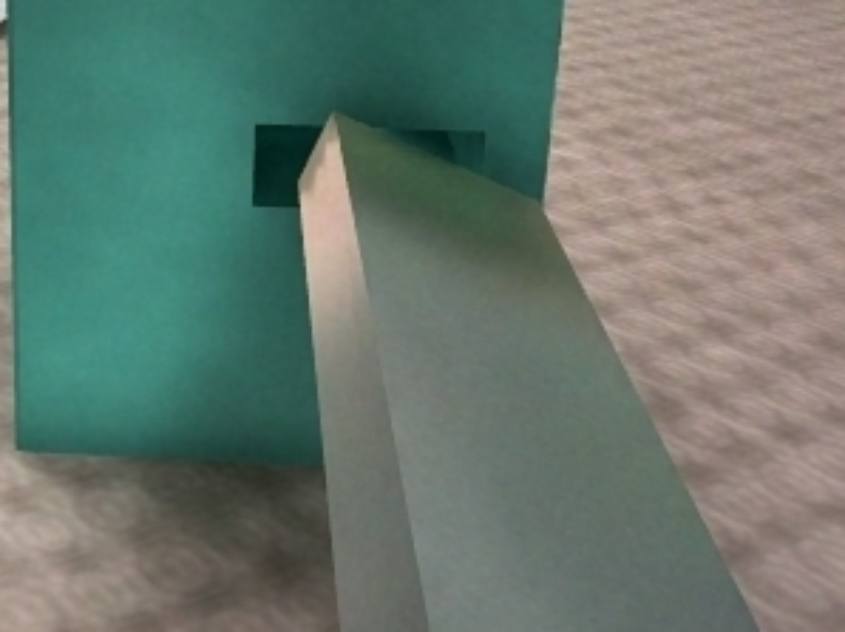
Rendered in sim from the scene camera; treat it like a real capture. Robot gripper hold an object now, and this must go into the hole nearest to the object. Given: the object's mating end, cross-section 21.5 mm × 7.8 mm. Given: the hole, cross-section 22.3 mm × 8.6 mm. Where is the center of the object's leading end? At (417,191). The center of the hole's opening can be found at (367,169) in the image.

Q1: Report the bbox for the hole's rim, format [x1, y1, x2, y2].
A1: [252, 123, 486, 214]
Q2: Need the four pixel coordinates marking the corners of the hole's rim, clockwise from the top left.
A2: (254,123), (486,131), (478,214), (252,206)
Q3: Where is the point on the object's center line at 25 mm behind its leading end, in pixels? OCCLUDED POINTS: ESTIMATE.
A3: (452,301)
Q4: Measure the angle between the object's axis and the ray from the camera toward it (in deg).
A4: 21.4
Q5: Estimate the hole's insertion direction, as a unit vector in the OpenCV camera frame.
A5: [0.07, -0.32, 0.94]
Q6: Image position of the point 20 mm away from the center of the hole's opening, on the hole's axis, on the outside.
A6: (383,247)
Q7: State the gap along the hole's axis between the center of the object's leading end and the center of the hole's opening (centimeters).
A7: 0.4
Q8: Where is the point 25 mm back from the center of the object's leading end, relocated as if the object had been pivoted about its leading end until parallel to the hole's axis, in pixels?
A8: (450,300)
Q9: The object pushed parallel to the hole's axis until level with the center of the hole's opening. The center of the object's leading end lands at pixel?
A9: (413,176)
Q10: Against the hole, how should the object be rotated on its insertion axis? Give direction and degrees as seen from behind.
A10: Anticlockwise 22.7°
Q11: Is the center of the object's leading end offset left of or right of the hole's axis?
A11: right
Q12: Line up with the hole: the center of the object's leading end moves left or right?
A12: left
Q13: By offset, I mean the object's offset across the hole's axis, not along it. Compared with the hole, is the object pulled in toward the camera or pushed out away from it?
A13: Pushed out
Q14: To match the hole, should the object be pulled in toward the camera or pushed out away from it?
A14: Pulled in
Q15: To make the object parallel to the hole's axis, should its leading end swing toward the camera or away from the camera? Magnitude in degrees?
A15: 0.3° away
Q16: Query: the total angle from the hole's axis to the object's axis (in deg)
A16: 0.5
